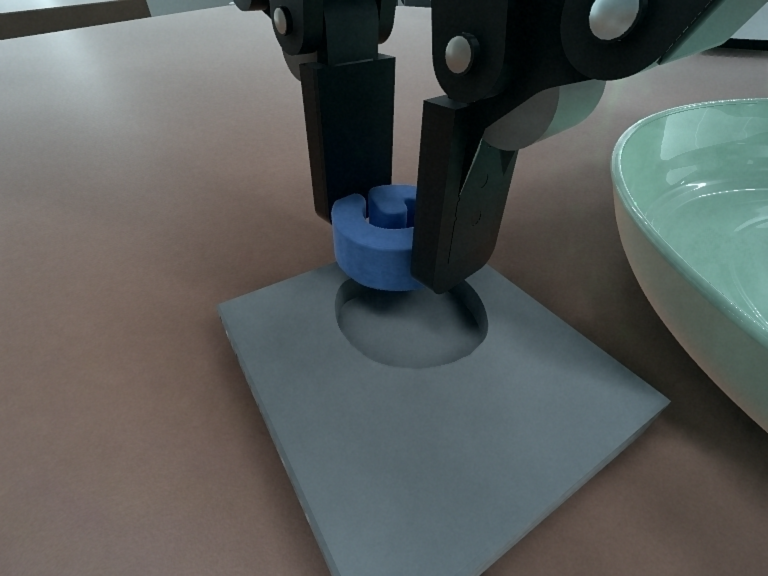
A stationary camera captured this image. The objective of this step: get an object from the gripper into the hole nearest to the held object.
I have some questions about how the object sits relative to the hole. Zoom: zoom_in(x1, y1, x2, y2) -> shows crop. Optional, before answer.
zoom_in(240, 140, 510, 410)
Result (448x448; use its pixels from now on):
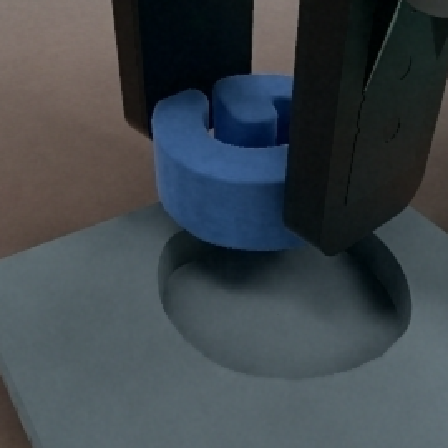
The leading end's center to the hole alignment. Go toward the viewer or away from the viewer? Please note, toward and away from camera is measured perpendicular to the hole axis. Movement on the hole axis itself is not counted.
toward
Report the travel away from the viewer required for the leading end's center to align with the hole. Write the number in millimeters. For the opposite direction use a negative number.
-17.9
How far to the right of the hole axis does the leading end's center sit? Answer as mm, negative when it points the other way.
-4.3
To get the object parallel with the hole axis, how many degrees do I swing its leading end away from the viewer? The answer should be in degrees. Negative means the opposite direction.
1
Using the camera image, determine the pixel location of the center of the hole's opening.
(280, 279)
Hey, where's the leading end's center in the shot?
(255, 188)
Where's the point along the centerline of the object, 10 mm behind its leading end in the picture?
(257, 133)
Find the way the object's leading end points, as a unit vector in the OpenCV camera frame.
[-0.01, 0.76, 0.65]
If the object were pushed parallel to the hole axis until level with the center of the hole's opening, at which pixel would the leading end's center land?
(255, 200)
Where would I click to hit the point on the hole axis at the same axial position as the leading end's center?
(280, 267)
